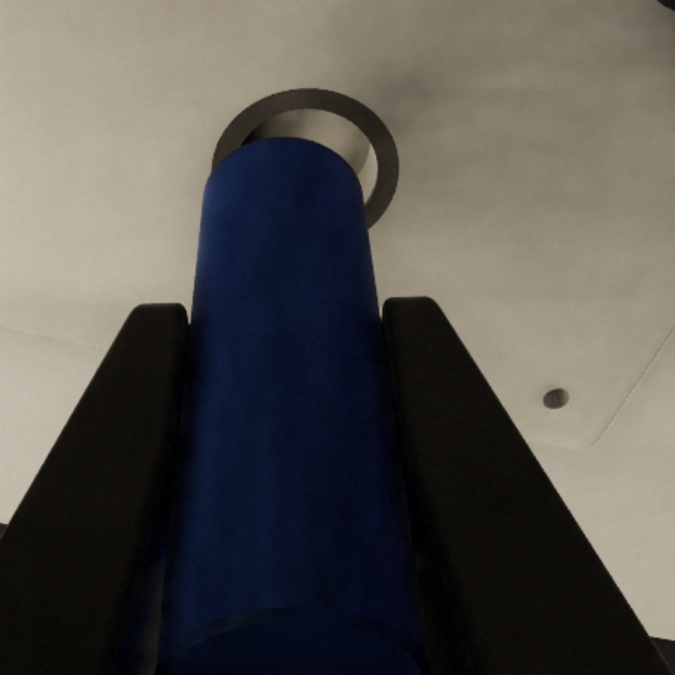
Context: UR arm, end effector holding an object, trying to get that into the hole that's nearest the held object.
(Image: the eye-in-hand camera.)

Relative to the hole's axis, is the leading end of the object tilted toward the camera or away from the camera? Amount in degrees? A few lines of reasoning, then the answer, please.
Leading end at (283, 201)
30 mm back along its center line: (287, 434)
If it were straight, that would be at (296, 409)
The difference has a component of 24.7 px away from the camera
At about 9.71 px/mm, that's 24.7 / 9.71 = 2.5 mm
Its tail end leans asin(2.5 / 30) = 5° that way, so its leading end points toward the camera
Answer: toward, 5 degrees

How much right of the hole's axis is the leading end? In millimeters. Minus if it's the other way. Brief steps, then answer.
Leading end at (283, 201), hole at (305, 174)
Gap along the axis ≈ 13.4 mm
Pushed straight in, it lands at (279, 141)
Its miss has a component of 23.3 px left
Scale that way ≈ 8.57 px/mm
Offset = 23.3 / 8.57 = 2.7 mm
Answer: -2.7

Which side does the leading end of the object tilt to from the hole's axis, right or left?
right

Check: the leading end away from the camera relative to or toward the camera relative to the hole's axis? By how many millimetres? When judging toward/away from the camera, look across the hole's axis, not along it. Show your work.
Leading end at (283, 201), hole at (305, 174)
Gap along the axis ≈ 13.4 mm
Pushed straight in, it lands at (279, 141)
Its miss has a component of 35.3 px toward the camera
Scale that way ≈ 7.54 px/mm
Offset = 35.3 / 7.54 = 4.7 mm
Answer: toward, 4.7 mm

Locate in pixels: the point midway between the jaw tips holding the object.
(270, 333)

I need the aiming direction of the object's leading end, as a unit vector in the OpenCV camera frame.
[-0.02, -0.59, 0.81]

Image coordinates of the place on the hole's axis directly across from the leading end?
(312, 237)
